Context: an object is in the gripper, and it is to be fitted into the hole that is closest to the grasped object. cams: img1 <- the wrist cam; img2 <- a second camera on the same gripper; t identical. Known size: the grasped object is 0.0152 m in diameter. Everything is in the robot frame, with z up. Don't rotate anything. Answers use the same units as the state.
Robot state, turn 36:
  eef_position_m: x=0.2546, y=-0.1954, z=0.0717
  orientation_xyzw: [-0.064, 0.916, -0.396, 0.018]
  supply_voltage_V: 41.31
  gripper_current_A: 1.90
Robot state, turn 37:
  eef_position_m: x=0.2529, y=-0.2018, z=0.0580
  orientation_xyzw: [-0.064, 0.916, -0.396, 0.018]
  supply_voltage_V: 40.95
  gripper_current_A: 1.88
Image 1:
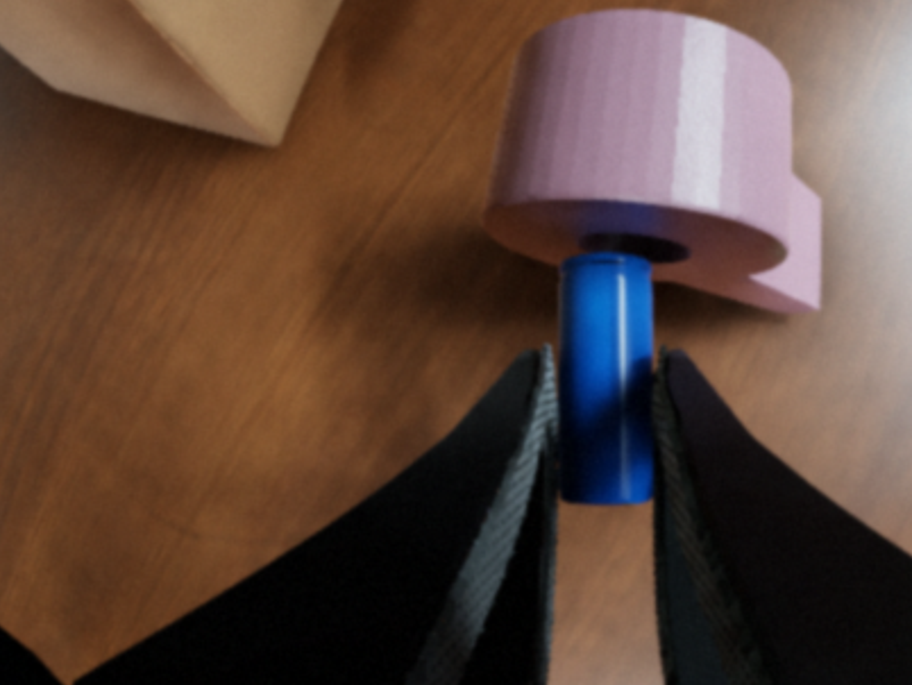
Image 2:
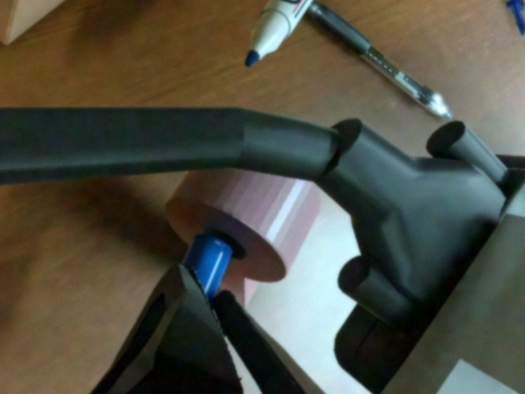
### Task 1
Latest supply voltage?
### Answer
40.95 V

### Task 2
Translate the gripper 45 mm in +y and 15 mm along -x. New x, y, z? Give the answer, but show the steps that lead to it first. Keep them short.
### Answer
Now at x=0.2529, y=-0.2018, z=0.0580
Move by x=-0.0150, y=0.0450, z=0.0000
x: 0.2529 - 0.0150 = 0.2379
y: -0.2018 + 0.0450 = -0.1568
z: 0.0580 + 0.0000 = 0.0580
Answer: x=0.2379, y=-0.1568, z=0.0580
